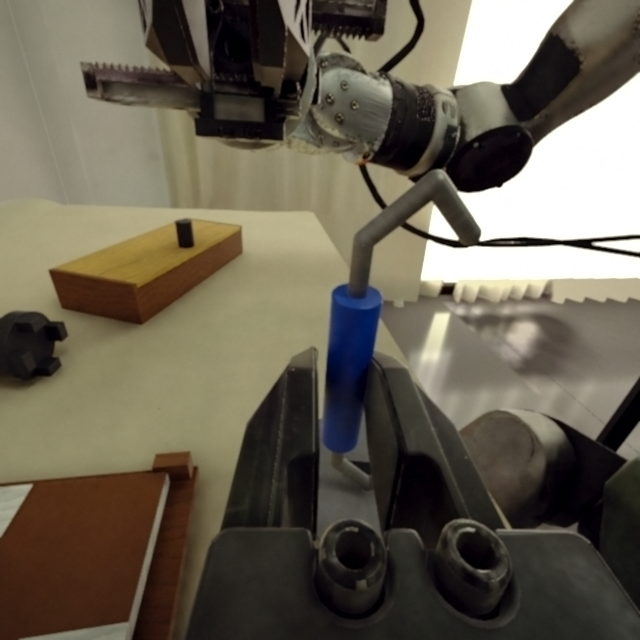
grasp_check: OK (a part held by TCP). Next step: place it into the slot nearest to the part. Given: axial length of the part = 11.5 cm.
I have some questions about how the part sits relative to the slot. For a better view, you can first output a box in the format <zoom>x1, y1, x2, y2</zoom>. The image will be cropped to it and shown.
<zoom>190, 280, 490, 580</zoom>
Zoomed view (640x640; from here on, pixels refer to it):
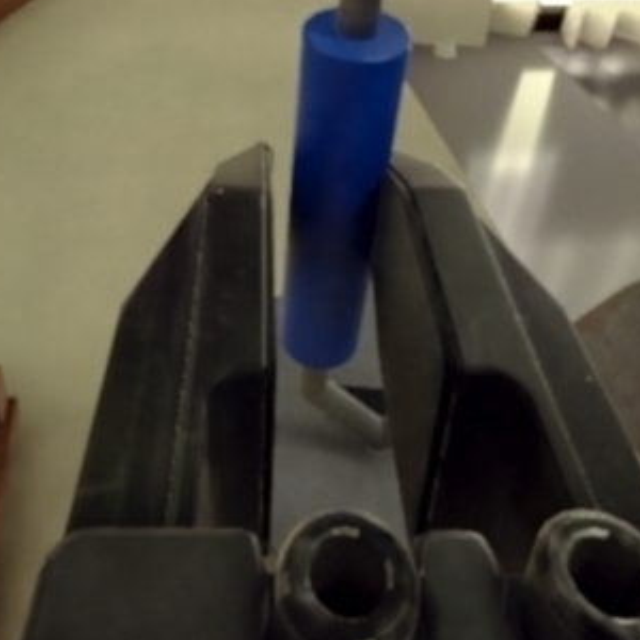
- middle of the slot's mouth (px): (387, 407)
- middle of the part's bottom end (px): (377, 442)
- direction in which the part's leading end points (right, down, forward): [-0.05, 0.83, 0.56]
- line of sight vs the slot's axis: 37°
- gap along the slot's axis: 3 mm
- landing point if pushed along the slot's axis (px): (374, 453)
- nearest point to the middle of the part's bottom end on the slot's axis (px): (389, 397)
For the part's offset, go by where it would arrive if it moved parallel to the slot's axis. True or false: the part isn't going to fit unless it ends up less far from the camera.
False
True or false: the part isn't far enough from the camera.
True
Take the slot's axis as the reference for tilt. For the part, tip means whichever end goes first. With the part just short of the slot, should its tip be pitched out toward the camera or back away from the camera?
Out toward the camera
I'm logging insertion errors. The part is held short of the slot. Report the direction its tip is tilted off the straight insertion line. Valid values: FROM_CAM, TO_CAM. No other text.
FROM_CAM
